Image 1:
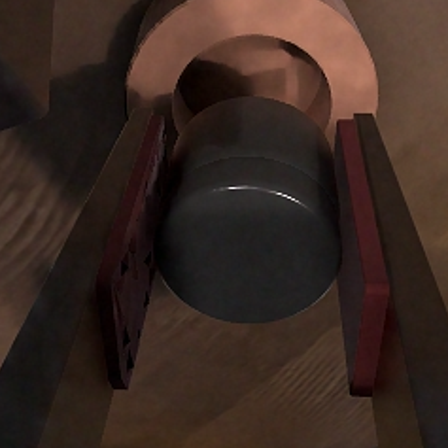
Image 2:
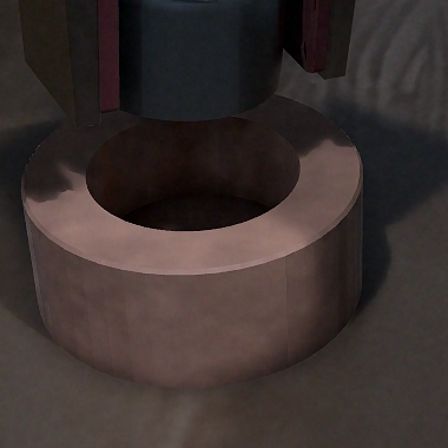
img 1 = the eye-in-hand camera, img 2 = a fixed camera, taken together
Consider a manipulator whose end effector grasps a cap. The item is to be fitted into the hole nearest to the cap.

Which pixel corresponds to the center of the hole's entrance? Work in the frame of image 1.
[252, 109]

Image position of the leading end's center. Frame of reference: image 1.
[252, 168]

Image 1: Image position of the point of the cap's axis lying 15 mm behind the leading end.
[249, 215]

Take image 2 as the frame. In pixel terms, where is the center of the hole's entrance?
[193, 169]

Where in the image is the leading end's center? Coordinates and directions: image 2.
[180, 69]

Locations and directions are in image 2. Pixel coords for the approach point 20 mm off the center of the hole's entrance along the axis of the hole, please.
[185, 58]

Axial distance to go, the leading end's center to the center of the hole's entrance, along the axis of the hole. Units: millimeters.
16 mm

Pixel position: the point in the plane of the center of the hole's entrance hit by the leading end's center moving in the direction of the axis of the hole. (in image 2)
[186, 155]

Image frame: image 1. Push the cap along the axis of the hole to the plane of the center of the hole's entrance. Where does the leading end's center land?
[249, 126]

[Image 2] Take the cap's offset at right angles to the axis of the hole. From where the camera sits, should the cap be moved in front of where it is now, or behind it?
in front

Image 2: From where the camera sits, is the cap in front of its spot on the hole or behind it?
behind

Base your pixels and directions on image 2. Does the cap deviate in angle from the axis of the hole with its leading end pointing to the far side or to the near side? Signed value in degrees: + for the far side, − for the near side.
-1

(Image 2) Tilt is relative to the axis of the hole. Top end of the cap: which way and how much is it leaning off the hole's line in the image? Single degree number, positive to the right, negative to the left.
5°
